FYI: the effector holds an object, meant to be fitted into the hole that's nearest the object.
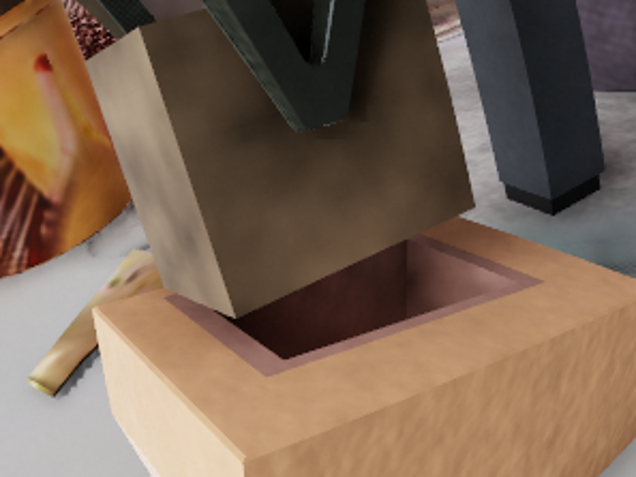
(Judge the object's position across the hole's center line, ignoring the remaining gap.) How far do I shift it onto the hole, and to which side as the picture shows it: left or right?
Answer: 11.2 mm to the right
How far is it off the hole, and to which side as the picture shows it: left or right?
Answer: 11.2 mm to the left
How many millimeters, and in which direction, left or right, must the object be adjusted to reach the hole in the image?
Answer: 11.2 mm, right
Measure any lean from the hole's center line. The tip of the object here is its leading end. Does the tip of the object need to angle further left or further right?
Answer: Further left
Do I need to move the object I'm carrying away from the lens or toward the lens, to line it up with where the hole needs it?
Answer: I need to move it toward the lens.
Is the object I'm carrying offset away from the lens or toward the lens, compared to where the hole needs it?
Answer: It's offset away from the lens.
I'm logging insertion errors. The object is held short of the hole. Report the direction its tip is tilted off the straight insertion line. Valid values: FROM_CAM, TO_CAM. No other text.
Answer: TO_CAM
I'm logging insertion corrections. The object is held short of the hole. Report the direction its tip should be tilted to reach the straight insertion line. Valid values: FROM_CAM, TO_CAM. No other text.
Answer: FROM_CAM
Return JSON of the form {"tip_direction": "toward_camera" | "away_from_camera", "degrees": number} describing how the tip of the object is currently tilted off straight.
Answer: {"tip_direction": "toward_camera", "degrees": 2}
